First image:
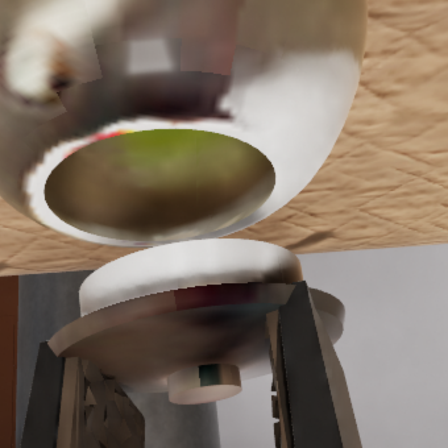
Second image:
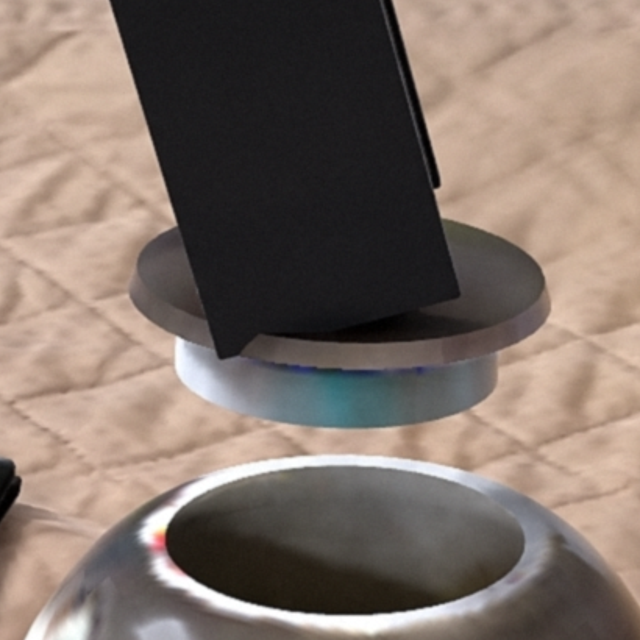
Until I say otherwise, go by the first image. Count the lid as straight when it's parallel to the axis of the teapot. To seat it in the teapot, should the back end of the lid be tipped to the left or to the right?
left
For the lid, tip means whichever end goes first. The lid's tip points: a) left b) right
a
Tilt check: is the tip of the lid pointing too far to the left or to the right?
left
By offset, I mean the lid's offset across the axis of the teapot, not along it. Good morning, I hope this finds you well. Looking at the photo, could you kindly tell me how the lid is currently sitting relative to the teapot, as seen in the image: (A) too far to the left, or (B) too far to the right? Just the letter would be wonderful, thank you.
B
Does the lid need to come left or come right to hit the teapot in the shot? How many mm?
Left, 3.6 mm
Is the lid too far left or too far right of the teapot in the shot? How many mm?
Right, 3.6 mm
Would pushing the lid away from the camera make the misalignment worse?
No
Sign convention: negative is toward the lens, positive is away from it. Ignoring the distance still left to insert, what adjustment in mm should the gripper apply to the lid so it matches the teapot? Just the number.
2.1
